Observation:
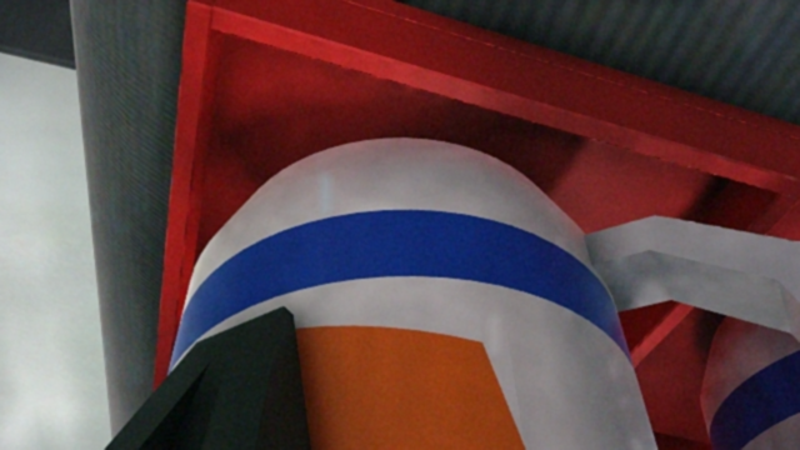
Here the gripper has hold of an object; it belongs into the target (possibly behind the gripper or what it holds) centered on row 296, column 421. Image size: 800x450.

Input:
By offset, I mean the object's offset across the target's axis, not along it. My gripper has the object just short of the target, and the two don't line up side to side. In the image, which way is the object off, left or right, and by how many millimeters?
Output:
Left, 4.0 mm
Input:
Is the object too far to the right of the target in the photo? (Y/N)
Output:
N
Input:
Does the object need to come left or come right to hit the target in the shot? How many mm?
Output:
Right, 4.0 mm
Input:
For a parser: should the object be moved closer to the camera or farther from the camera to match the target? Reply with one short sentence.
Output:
It should be moved farther from the camera.
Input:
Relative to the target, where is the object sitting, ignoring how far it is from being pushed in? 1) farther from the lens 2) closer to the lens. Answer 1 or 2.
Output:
2
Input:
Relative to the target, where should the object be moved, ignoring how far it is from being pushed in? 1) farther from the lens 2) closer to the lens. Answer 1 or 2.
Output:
1
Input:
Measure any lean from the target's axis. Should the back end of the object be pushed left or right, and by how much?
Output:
Left, 5°
